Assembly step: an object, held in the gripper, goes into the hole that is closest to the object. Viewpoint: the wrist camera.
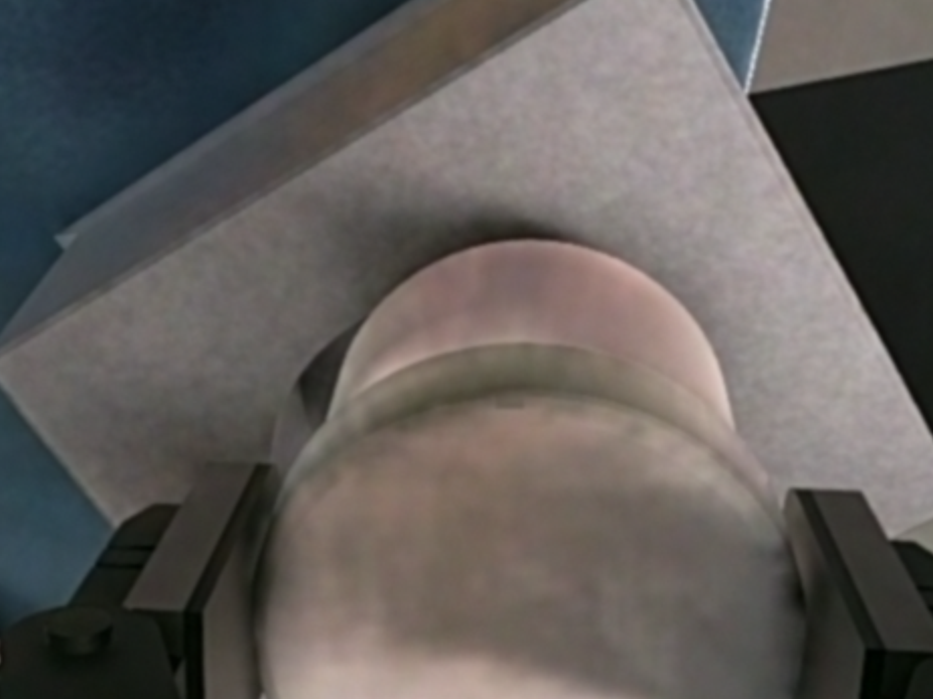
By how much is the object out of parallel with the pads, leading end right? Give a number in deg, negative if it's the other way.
0
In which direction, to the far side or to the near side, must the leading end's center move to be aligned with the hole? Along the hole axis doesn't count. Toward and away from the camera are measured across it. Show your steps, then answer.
Leading end at x=529, y=415, hole at x=469, y=478
Gap along the axis ≈ 9.1 mm
Pushed straight in, it lands at x=528, y=384
Its miss has a component of 96.5 px to the near side
Scale that way ≈ 6.83 px/mm
Offset = 96.5 / 6.83 = 14.1 mm
Answer: far side
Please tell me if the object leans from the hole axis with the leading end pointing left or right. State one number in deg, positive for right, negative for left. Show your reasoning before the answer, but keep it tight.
Leading end at x=529, y=415
30 mm back along its center line: x=526, y=542
If it were straight, that would be at x=530, y=543
The difference has a component of 4.9 px left
At about 9.55 px/mm, that's 4.9 / 9.55 = 0.5 mm
Its tail end leans asin(0.5 / 30) = 1° that way, so its leading end points right
Answer: 1
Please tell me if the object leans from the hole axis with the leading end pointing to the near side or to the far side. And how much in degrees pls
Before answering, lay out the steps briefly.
Leading end at x=529, y=415
30 mm back along its center line: x=526, y=542
If it were straight, that would be at x=530, y=543
The difference has a component of 0.3 px to the near side
At about 8.18 px/mm, that's 0.3 / 8.18 = 0.0 mm
Its tail end leans asin(0.0 / 30) = 0° that way
Answer: 0°
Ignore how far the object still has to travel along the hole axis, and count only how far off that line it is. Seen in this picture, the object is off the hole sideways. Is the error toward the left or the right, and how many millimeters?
Toward the right, 7.4 mm
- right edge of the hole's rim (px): x=670, y=485
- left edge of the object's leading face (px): x=340, y=409
